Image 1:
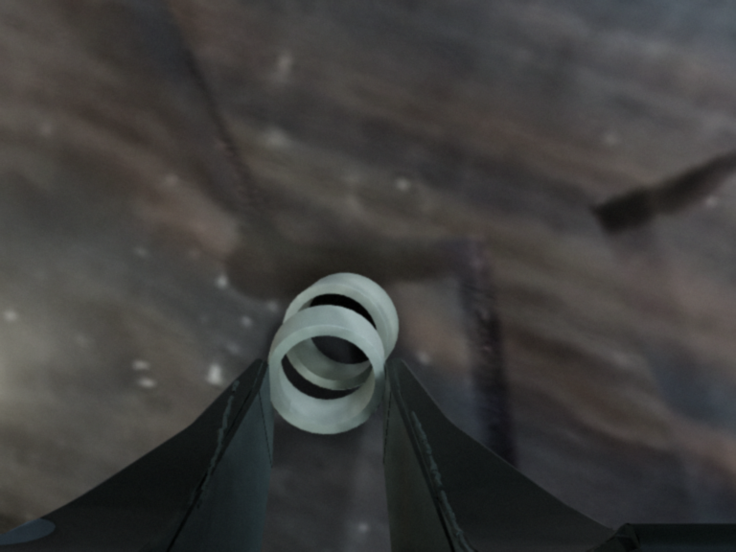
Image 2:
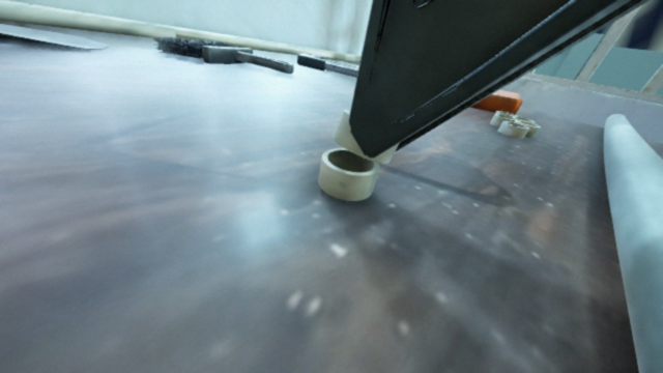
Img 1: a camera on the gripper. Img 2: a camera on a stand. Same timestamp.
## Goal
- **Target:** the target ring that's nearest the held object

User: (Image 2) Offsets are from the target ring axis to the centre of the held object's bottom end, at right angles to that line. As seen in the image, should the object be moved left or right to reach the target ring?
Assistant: Left
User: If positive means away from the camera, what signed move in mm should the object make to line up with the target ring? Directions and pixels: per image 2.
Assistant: +0.7 mm
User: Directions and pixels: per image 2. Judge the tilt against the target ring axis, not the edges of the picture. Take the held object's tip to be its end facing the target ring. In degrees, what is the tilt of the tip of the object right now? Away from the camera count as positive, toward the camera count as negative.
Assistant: -11°
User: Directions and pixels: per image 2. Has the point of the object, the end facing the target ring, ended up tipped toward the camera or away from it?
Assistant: Toward the camera
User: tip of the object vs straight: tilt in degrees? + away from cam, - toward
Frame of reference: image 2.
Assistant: -11°
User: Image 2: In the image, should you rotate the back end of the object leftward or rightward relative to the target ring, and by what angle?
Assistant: Leftward, 11°
